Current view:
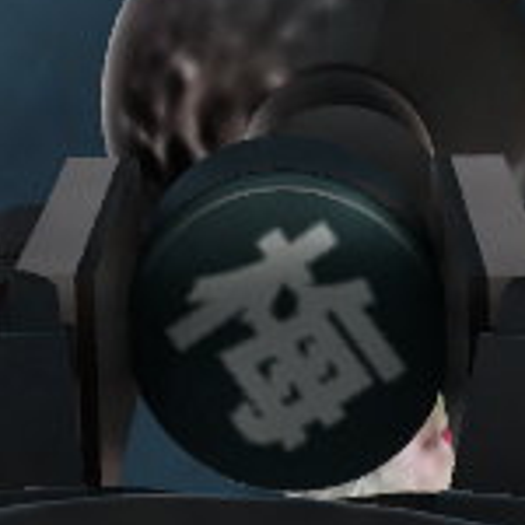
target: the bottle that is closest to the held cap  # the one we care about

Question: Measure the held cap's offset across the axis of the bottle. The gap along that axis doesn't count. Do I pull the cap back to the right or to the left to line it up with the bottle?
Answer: right

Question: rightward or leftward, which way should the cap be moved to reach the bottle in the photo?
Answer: rightward

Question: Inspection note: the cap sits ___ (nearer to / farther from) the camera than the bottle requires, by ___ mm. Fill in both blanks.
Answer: Nearer to, 2.3 mm

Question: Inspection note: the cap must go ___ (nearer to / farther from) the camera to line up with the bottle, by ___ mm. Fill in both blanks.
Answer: Farther from, 2.3 mm
